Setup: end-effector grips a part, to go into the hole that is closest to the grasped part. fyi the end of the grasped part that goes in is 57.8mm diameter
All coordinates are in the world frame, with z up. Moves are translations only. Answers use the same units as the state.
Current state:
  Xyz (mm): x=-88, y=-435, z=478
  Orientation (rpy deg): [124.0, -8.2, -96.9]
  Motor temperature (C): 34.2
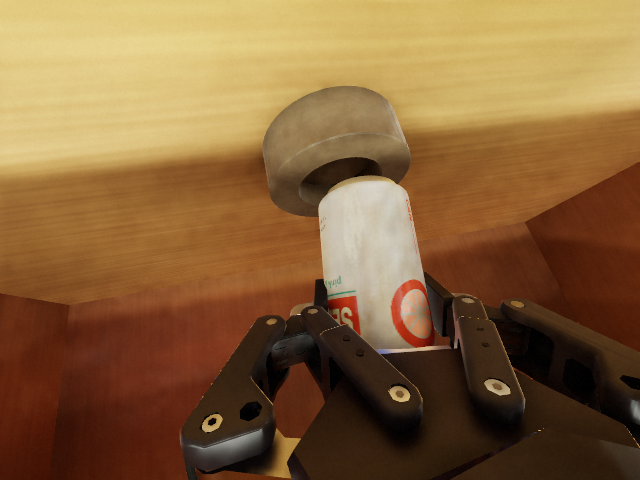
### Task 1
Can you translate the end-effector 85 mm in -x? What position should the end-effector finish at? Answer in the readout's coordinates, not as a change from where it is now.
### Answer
x=-173, y=-435, z=478

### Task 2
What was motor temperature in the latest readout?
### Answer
34.2 C
